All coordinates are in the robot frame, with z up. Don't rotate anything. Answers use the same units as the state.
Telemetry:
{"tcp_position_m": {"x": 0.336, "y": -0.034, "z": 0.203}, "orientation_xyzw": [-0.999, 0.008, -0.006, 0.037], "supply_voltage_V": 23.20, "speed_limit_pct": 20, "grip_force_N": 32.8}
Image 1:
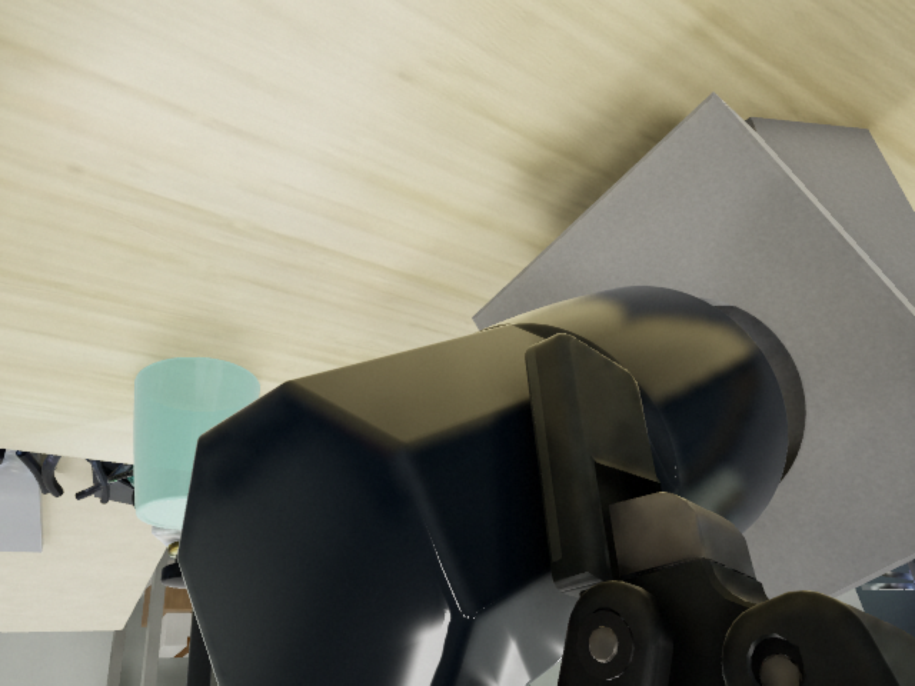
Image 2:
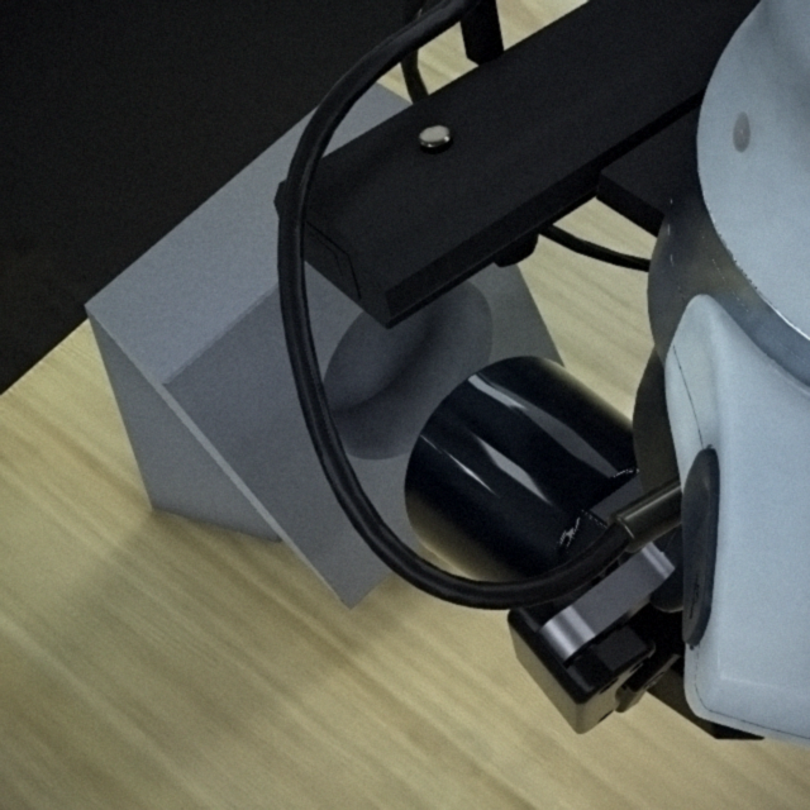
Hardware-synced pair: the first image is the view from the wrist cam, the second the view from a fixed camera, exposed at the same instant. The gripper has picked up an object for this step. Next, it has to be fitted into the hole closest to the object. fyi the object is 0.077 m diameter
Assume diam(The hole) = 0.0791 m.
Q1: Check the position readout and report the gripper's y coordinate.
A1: -0.034 m
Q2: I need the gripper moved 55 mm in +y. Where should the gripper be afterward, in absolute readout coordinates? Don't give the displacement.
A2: {"x": 0.336, "y": 0.021, "z": 0.203}
